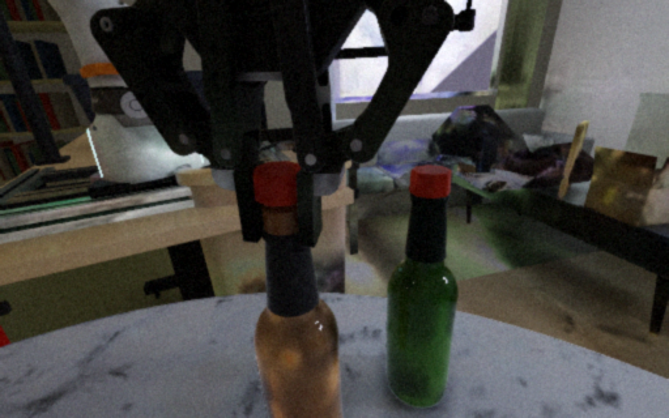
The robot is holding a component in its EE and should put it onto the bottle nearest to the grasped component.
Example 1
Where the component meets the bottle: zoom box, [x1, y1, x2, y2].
[220, 130, 360, 270]
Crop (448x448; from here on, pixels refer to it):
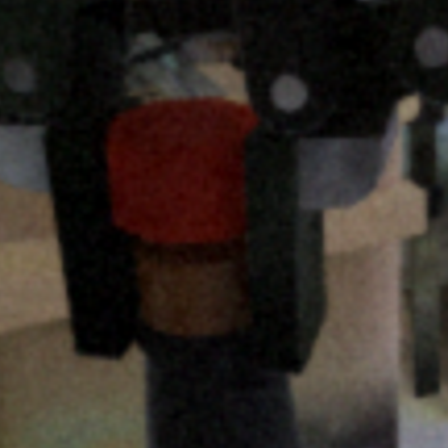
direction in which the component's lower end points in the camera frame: [0.00, 0.88, 0.47]
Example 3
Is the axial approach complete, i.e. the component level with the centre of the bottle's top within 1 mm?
no
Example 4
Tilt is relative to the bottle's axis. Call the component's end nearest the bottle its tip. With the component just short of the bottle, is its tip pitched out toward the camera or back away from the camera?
Back away from the camera
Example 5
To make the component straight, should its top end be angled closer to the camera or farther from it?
It should be angled farther from the camera.
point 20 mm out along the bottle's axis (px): (186, 109)
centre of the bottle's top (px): (201, 239)
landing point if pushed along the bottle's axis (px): (198, 236)
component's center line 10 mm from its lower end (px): (188, 146)
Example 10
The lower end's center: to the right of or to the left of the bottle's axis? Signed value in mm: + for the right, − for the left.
-0.4
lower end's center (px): (194, 208)
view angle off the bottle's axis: 69 degrees
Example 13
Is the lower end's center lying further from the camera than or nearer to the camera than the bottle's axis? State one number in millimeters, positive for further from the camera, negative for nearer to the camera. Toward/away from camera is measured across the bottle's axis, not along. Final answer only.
1.7
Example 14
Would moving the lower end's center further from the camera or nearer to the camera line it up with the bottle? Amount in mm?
nearer, 1.7 mm
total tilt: 6 degrees
